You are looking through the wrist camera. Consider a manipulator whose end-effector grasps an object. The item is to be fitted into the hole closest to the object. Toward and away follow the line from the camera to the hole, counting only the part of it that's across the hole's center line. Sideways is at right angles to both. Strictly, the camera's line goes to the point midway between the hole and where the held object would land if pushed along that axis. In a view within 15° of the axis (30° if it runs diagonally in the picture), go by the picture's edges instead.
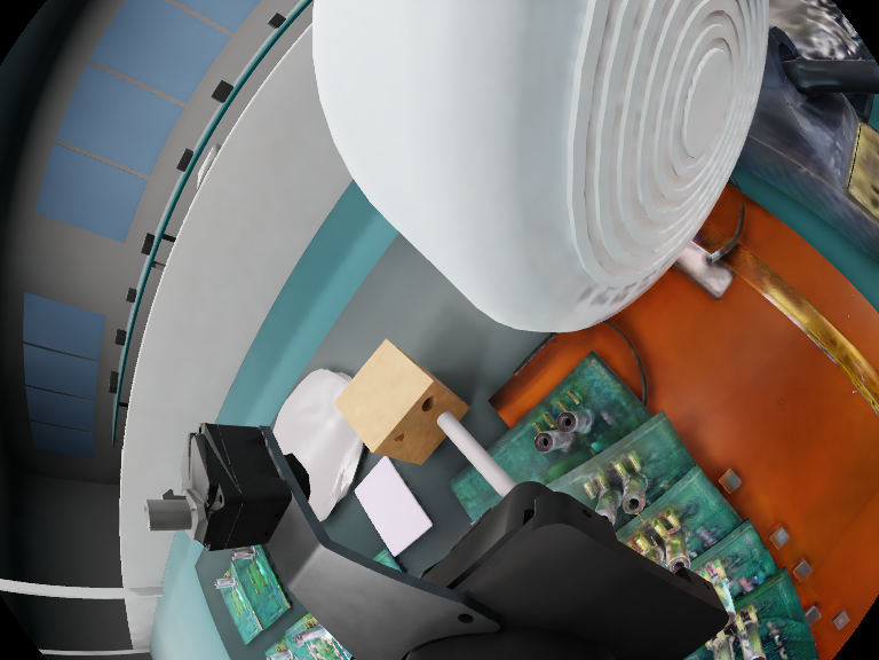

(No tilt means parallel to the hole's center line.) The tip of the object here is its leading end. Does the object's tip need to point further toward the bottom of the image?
Yes
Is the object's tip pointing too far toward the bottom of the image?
No
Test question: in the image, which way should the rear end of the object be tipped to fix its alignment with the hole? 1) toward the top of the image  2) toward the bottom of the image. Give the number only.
1
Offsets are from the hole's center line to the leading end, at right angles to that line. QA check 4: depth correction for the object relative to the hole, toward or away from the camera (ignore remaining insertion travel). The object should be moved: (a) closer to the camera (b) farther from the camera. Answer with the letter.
a
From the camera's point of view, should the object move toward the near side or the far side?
Toward the near side.
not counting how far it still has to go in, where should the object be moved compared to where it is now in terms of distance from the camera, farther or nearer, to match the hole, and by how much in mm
nearer, 8 mm
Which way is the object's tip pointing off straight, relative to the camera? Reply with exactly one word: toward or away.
away
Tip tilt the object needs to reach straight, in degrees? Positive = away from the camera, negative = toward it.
-2°
